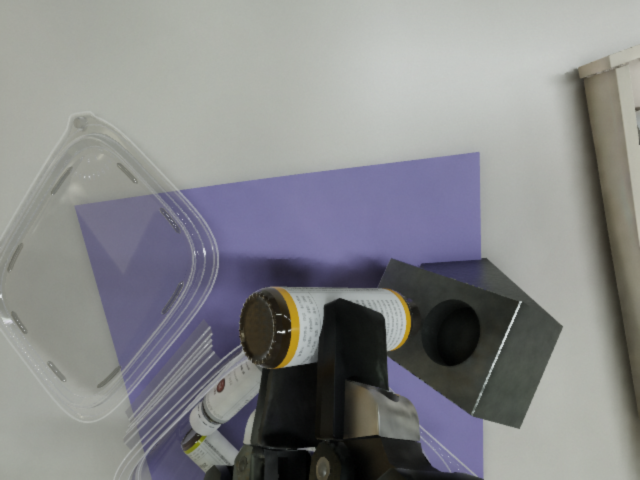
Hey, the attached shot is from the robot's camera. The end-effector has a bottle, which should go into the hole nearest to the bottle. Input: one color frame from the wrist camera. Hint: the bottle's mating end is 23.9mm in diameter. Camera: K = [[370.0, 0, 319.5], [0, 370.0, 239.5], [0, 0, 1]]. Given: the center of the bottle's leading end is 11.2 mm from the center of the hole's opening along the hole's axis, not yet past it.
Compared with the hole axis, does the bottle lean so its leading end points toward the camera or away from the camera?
Away
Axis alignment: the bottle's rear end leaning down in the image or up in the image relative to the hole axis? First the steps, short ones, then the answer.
Leading end at x=402, y=318
50 mm back along its center line: x=309, y=324
If it were straight, that would be at x=306, y=277
The difference has a component of 41.2 px down in the image
At about 2.99 px/mm, that's 41.2 / 2.99 = 13.8 mm
Its rear end leans asin(13.8 / 50) = 16° that way, so its leading end points up in the image
Answer: Down
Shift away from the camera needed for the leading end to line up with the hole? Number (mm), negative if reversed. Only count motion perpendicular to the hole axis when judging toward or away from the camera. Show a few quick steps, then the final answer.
Leading end at x=402, y=318, hole at x=448, y=331
Gap along the axis ≈ 11.2 mm
Pushed straight in, it lands at x=419, y=325
Its miss has a component of 29.6 px away from the camera
Scale that way ≈ 1.99 px/mm
Offset = 29.6 / 1.99 = 14.9 mm
Answer: -14.9
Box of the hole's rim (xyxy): [421, 299, 480, 366]
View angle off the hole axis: 37 degrees
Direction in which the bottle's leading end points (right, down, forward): [0.76, 0.10, 0.65]
